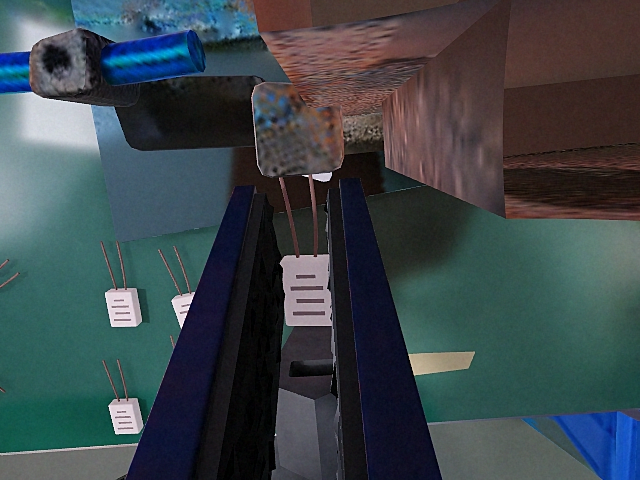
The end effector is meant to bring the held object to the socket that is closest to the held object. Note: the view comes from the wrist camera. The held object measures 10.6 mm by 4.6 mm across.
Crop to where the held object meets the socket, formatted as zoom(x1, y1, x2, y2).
zoom(190, 120, 510, 440)
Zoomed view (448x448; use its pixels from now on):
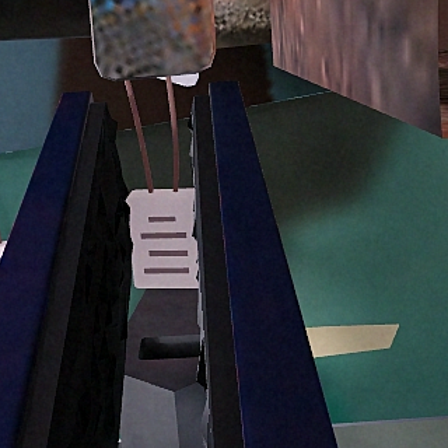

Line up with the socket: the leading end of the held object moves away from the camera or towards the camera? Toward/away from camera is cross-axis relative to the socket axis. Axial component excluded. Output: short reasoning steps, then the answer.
Leading end at (170, 282), socket at (177, 346)
Gap along the axis ≈ 12.5 mm
Pushed straight in, it lands at (177, 354)
Its miss has a component of 7.4 px towards the camera
Scale that way ≈ 3.6 px/mm
Offset = 7.4 / 3.6 = 2.1 mm
Answer: Away

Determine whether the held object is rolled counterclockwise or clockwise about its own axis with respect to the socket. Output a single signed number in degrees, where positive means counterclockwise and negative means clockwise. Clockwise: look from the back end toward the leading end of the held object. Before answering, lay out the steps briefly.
Across its leading end, its midline runs from (137, 282) to (204, 282)
Matched to the socket, that would run from (136, 284) to (204, 280)
So it's rolled about 6° clockwise
Answer: -6

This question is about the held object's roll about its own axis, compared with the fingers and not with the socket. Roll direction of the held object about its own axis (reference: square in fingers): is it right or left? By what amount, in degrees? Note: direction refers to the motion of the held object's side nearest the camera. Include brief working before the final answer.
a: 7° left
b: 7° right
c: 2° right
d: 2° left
Across its leading end, its midline runs from (137, 282) to (204, 282)
Square in the fingers, that would run from (136, 284) to (204, 280)
So it's rolled about 7° left
Answer: a

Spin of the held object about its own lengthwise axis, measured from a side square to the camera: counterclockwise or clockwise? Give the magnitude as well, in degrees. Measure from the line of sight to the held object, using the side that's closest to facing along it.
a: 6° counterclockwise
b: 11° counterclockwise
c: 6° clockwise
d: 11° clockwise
d

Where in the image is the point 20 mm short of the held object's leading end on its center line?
(159, 156)

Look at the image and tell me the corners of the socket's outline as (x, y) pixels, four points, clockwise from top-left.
(141, 337), (214, 333), (215, 356), (137, 360)

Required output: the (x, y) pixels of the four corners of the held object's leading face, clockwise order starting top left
(140, 276), (206, 275), (203, 290), (133, 289)

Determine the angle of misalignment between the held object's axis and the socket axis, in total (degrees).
0
